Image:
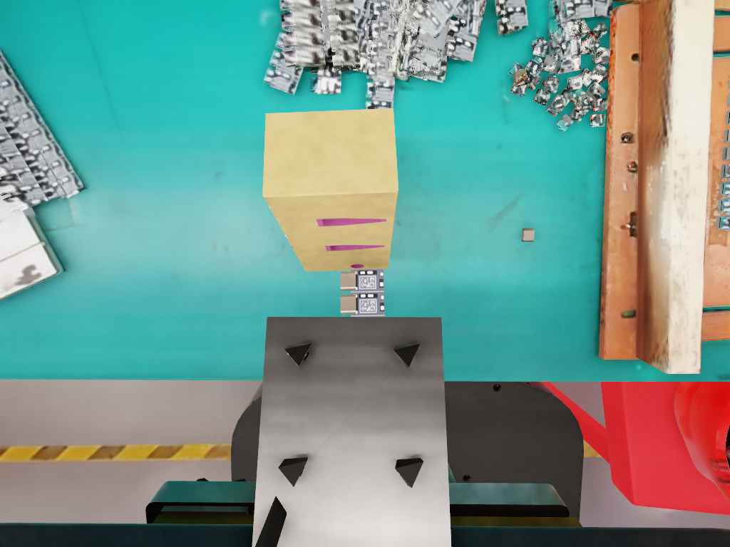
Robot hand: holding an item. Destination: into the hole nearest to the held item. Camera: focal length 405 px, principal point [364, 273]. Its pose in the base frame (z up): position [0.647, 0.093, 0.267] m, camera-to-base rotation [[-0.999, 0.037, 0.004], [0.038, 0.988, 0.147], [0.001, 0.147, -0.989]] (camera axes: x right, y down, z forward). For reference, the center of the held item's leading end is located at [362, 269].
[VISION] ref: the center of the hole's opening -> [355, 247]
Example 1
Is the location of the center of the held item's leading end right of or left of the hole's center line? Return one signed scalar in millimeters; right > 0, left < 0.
2.9
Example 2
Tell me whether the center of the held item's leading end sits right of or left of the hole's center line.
right
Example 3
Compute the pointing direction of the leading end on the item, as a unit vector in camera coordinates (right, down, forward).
[-0.03, -0.96, 0.28]
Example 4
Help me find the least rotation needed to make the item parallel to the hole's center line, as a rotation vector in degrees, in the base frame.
[0, 0, 0]
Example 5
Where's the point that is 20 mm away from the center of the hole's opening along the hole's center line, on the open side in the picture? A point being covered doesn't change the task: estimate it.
[356, 288]
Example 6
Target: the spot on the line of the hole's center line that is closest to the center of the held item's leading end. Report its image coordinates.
[355, 270]
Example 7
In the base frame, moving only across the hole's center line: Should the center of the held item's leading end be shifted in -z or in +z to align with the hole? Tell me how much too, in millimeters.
-z, 1.6 mm
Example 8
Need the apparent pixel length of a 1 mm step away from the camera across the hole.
0.7
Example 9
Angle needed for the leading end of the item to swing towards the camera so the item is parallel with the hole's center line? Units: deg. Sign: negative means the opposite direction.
0
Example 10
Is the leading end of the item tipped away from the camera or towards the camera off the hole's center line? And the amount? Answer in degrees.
0°
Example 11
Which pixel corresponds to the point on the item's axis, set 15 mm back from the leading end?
[363, 301]
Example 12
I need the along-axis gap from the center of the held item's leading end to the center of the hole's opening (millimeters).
11.5 mm
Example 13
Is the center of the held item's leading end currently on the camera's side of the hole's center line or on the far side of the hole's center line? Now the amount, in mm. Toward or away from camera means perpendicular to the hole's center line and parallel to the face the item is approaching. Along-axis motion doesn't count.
camera's side, 1.8 mm
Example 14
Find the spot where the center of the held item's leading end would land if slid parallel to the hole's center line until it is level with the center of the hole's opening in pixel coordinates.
[361, 245]
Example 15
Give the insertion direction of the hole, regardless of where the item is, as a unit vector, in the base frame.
[0.00, -0.91, -0.41]
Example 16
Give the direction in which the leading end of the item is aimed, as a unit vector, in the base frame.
[0.00, -0.91, -0.42]
